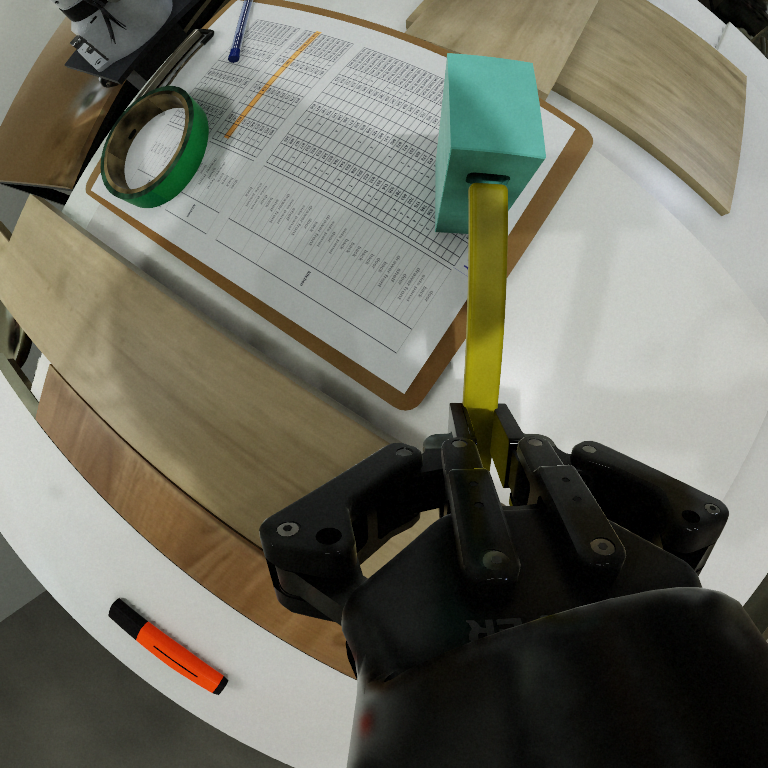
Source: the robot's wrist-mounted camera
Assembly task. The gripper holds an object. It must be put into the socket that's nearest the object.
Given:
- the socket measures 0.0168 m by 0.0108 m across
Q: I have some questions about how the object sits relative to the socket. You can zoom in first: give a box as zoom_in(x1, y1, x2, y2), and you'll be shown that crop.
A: zoom_in(360, 150, 560, 350)
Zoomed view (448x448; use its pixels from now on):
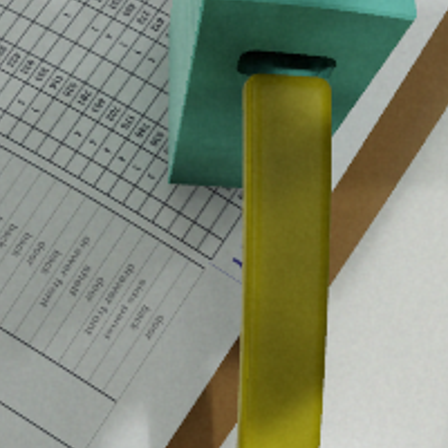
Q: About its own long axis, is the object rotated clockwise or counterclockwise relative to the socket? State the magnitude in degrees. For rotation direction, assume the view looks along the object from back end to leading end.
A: 0°
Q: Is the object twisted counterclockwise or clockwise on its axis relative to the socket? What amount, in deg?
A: 0°
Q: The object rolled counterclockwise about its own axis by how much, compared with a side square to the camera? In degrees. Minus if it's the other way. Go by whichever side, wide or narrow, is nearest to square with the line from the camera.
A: -10
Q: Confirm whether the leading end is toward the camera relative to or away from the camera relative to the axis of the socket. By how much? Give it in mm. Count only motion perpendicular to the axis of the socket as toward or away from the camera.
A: away, 2.2 mm
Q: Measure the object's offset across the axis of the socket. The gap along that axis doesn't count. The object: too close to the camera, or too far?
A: Too far
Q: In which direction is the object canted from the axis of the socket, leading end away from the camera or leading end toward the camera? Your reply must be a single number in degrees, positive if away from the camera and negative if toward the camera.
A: -14
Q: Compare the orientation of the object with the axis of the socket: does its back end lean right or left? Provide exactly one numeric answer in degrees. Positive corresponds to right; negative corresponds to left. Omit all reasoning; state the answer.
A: -1
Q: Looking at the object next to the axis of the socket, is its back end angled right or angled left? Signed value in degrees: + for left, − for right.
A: 1
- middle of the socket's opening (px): (286, 66)
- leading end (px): (286, 77)
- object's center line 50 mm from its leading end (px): (282, 354)
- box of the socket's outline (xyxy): [234, 49, 340, 82]
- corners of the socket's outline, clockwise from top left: (242, 49), (340, 58), (326, 82), (234, 74)
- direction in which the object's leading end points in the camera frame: [-0.01, -0.94, -0.34]
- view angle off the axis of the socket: 65°
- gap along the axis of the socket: 1.2 mm
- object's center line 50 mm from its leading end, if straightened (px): (288, 356)
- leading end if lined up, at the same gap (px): (286, 72)
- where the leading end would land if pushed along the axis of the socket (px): (286, 71)
